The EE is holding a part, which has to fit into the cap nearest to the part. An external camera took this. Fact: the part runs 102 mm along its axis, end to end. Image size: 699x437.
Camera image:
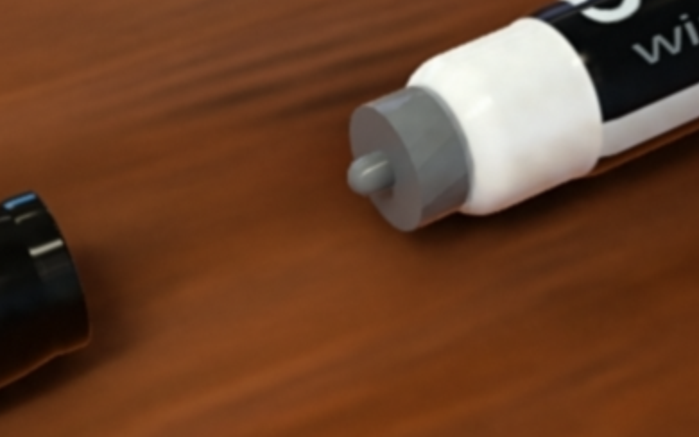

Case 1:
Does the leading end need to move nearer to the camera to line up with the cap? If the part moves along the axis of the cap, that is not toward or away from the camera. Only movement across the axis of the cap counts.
no
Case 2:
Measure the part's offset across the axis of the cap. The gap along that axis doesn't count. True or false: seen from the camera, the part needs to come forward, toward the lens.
False
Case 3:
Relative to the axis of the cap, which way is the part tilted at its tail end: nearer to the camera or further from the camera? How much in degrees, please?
nearer, 1°
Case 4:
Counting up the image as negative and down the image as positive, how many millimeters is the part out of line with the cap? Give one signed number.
+2 mm
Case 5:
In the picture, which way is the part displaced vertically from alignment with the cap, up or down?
Down
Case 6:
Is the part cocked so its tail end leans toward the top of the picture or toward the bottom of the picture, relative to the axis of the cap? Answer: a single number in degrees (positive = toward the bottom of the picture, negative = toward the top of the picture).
-2
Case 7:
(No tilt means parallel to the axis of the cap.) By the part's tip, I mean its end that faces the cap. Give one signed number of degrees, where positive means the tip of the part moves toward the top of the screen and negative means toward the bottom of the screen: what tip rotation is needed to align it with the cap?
2
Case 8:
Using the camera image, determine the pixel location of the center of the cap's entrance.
[58, 266]
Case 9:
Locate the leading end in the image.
[349, 183]
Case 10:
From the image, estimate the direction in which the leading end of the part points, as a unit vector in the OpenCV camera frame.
[-0.89, 0.39, -0.23]
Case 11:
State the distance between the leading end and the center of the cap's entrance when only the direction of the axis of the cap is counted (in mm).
29 mm
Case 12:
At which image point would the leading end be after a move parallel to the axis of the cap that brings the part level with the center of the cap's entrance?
[71, 288]
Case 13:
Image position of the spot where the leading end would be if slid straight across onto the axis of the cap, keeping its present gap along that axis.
[333, 164]
